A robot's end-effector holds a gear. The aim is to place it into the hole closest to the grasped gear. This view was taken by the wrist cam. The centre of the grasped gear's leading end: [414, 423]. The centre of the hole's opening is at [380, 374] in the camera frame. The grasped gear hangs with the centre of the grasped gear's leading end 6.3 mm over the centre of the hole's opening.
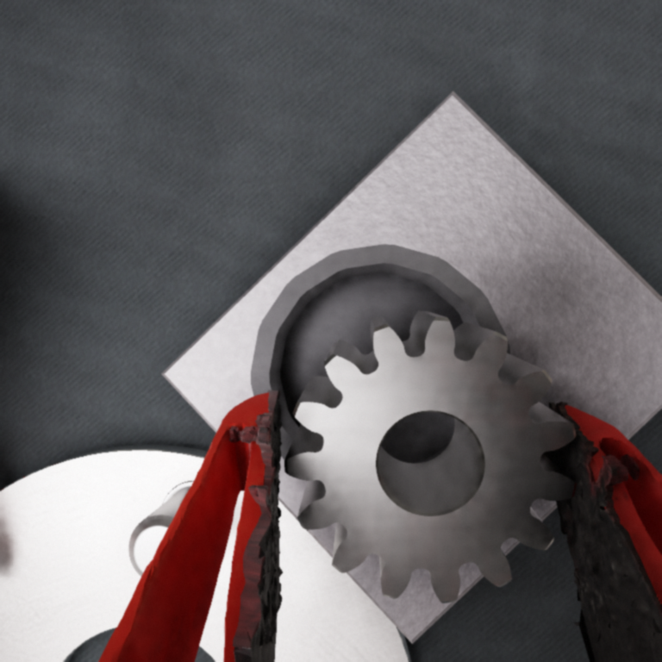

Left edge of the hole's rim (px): [269, 374]
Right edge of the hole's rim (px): [493, 374]
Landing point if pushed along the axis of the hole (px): [411, 419]

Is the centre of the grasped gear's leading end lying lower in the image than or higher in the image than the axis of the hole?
Lower

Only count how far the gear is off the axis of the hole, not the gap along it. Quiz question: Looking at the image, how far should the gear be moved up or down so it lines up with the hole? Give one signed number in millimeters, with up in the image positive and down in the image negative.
+9.0 mm

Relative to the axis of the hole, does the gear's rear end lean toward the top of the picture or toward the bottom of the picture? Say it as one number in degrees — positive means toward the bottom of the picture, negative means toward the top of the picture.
6

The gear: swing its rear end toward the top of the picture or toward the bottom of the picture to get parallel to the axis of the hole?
Up
